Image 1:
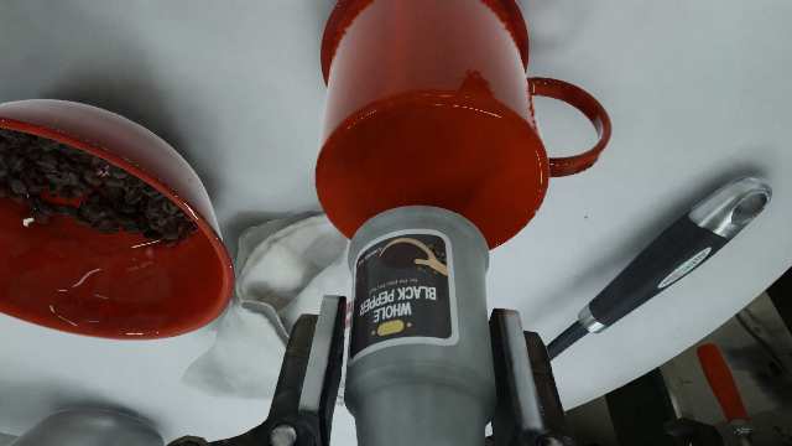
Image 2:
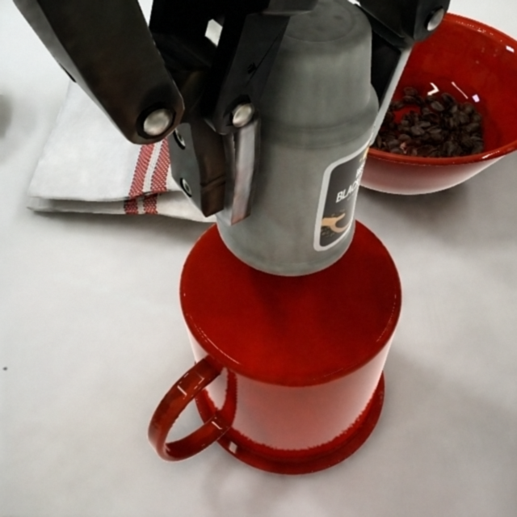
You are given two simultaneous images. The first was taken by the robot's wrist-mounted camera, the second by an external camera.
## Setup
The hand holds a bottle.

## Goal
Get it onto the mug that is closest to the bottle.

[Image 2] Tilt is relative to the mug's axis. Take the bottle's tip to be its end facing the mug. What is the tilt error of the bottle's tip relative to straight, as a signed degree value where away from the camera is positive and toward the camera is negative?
+3°
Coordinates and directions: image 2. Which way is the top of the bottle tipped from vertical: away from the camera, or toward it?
toward
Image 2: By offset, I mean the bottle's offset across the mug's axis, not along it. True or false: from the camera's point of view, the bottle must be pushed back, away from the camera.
False
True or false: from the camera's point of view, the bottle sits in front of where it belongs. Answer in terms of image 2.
False
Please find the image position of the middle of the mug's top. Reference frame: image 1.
(430, 195)
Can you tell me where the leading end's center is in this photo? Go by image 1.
(418, 256)
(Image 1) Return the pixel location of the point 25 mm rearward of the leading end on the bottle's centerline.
(419, 320)
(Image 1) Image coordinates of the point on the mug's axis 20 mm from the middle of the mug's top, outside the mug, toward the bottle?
(431, 240)
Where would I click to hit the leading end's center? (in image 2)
(284, 221)
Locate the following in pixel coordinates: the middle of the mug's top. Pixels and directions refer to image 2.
(291, 276)
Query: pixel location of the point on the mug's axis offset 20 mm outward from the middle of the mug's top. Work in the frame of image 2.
(293, 240)
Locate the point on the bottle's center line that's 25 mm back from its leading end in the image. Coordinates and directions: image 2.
(291, 167)
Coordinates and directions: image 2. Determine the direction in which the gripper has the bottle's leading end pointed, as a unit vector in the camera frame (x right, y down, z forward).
[-0.03, 0.57, 0.82]
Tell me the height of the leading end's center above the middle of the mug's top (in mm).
20.0
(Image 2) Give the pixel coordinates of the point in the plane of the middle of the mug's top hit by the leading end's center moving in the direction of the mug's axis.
(283, 257)
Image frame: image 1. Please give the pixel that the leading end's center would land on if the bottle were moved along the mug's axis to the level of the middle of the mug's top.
(418, 211)
